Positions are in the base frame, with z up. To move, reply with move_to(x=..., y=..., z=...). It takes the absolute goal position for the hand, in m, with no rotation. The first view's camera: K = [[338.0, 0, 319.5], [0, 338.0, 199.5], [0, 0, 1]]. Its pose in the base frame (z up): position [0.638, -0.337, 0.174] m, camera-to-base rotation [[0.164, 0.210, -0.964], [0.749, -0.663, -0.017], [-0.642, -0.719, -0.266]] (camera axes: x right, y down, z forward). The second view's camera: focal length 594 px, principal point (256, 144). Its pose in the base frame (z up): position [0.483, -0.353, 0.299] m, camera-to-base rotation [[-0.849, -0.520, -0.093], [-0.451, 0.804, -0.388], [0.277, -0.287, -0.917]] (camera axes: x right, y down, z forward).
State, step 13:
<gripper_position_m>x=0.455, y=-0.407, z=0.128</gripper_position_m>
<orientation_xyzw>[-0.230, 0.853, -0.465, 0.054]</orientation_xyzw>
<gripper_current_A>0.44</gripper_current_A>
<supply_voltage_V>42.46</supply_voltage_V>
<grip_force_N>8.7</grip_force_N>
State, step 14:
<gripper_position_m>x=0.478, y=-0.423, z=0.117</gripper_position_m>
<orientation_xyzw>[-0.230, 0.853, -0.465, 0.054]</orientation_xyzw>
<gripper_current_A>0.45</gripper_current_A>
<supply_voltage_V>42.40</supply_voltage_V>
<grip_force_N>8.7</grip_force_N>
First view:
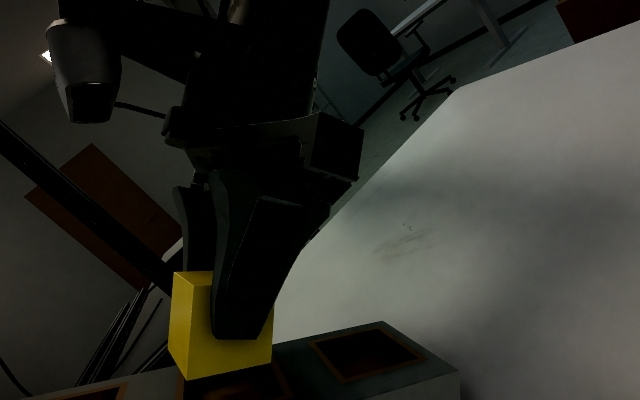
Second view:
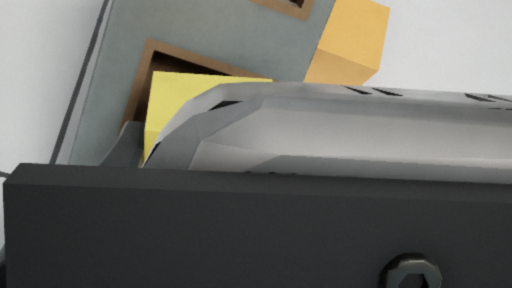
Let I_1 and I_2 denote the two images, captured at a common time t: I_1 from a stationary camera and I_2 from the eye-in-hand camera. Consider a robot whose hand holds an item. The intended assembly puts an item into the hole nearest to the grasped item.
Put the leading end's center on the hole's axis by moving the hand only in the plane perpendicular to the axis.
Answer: move_to(x=0.481, y=-0.418, z=0.114)
